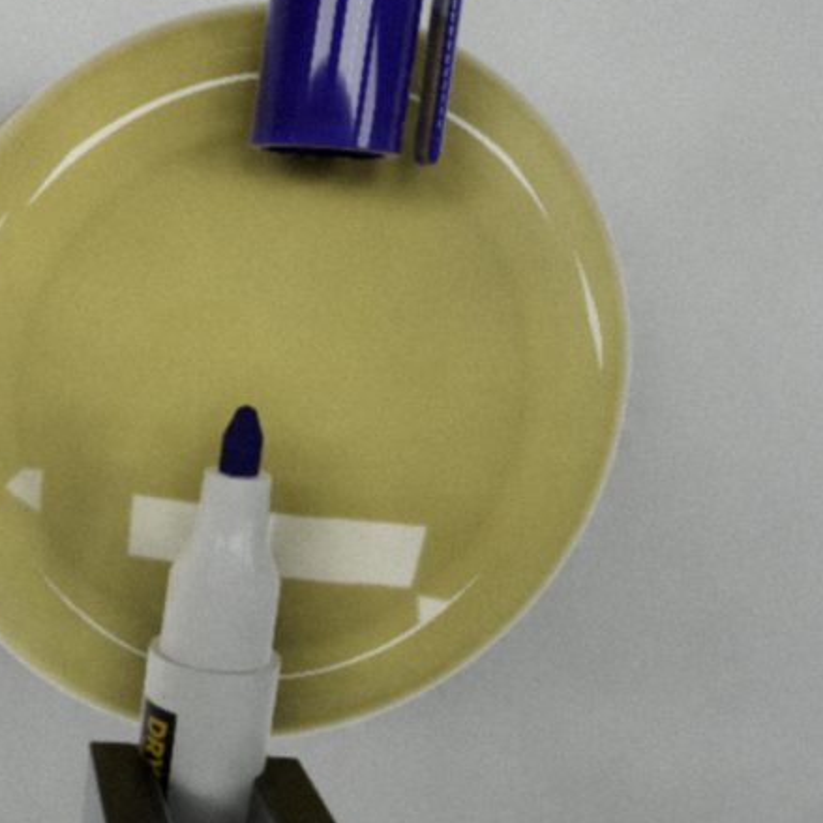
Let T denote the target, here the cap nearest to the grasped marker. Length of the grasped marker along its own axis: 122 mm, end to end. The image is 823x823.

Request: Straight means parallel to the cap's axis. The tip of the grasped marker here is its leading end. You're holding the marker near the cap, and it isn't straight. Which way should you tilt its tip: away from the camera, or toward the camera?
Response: away
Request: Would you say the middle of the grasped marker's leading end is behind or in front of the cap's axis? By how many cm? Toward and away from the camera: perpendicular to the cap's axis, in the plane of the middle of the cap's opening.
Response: Can't tell exactly from this view: somewhere between 1.6 cm in front and 0.5 cm in front. A closer look or another angle would help.
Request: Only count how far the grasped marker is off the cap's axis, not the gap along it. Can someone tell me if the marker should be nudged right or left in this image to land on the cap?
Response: It should be nudged right.
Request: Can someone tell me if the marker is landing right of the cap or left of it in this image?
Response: It's landing left of it.
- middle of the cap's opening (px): (323, 152)
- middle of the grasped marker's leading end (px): (247, 404)
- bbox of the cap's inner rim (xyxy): [260, 146, 386, 158]
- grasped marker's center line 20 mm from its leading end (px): (224, 581)
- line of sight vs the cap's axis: 86.1°
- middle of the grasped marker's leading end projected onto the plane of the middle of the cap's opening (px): (282, 144)
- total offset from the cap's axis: 0.8 cm
